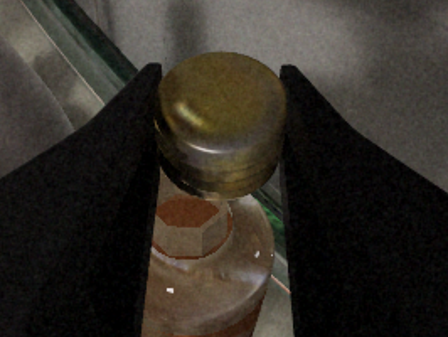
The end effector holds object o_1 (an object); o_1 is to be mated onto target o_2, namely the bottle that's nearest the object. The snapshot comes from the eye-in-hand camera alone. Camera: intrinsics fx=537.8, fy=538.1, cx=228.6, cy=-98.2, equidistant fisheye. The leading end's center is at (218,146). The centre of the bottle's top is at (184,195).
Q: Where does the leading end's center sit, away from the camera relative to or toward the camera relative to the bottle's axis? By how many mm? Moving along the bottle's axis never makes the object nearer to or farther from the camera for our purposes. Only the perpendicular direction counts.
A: Away, 2.4 mm
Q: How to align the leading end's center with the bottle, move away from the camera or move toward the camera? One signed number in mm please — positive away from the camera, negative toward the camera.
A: -2.4
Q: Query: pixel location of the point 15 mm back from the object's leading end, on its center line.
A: (220,107)
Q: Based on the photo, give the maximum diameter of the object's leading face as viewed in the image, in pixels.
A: 124 px
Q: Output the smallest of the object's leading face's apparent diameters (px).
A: 103 px
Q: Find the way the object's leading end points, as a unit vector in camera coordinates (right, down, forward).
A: [-0.04, 0.83, 0.55]
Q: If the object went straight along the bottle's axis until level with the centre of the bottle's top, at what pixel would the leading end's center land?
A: (217,186)
